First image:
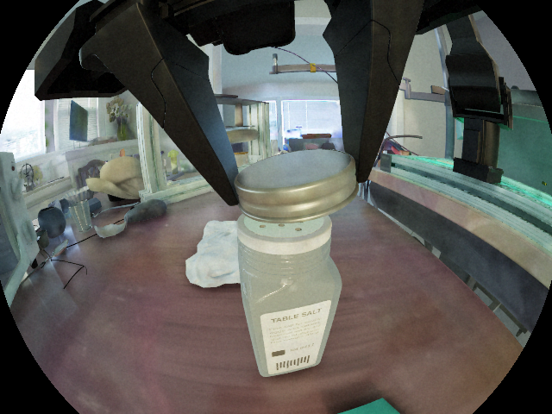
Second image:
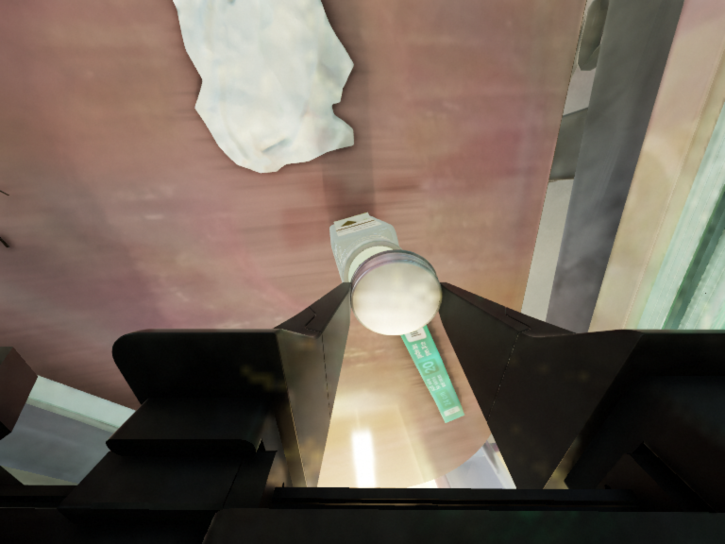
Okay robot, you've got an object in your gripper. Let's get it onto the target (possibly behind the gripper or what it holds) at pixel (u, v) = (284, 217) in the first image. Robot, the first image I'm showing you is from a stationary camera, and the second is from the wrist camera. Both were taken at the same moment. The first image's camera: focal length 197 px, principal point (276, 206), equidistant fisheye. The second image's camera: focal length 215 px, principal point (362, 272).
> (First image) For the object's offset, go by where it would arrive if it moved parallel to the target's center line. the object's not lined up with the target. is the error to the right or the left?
to the right

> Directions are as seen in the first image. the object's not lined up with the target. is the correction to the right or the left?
to the left

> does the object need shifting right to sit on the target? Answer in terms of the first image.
no

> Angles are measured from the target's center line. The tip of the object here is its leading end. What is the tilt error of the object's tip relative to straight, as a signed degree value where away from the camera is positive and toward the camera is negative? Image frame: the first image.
+8°

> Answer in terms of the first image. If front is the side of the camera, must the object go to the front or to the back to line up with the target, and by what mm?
To the back, 3.5 mm.

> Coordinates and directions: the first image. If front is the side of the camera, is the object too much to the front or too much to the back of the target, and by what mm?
Too much to the front, 3.5 mm.

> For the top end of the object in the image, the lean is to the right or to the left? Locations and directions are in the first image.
left

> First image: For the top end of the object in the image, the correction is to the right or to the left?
right

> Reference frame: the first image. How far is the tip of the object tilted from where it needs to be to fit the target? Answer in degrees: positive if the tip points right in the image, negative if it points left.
+10°
